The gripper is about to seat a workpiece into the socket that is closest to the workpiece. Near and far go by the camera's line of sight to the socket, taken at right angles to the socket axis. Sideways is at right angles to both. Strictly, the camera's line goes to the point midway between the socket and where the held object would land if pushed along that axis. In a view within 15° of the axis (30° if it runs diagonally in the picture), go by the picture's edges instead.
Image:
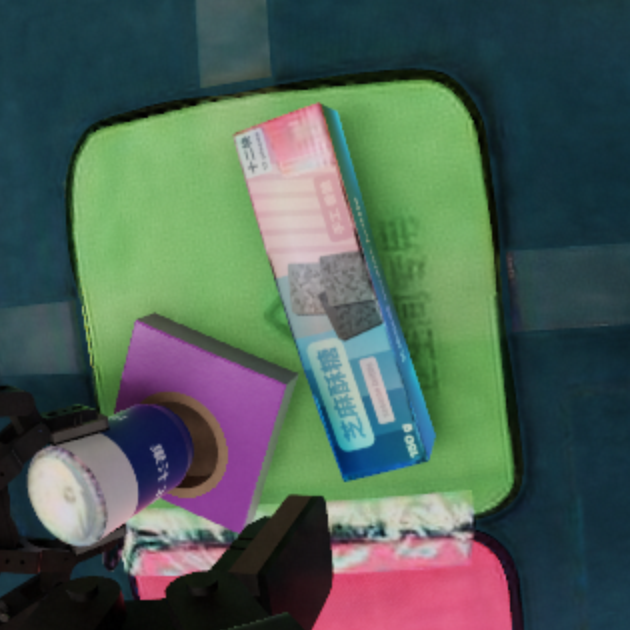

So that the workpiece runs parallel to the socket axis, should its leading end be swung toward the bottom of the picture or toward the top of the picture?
Up
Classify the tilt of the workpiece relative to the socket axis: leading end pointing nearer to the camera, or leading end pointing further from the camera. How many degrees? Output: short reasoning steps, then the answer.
Leading end at (161, 442)
50 mm back along its center line: (114, 469)
If it were straight, that would be at (124, 470)
The difference has a component of 7.3 px further from the camera
At about 1.34 px/mm, that's 7.3 / 1.34 = 5.4 mm
Its tail end leans asin(5.4 / 50) = 6° that way, so its leading end points nearer to the camera
So: Nearer, 6°
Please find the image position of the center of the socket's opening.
(176, 445)
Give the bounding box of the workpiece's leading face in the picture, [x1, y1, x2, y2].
[130, 404, 193, 478]
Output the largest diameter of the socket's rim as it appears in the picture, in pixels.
92 px
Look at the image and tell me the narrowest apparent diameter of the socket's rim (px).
75 px
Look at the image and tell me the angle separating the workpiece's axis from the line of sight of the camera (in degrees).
40°
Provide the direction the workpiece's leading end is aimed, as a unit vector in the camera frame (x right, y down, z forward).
[0.13, -0.15, 0.98]
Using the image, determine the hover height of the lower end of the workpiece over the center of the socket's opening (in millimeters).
10.0 mm
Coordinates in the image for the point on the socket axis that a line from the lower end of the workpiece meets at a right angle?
(169, 451)
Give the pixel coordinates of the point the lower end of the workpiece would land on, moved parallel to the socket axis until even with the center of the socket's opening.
(167, 437)
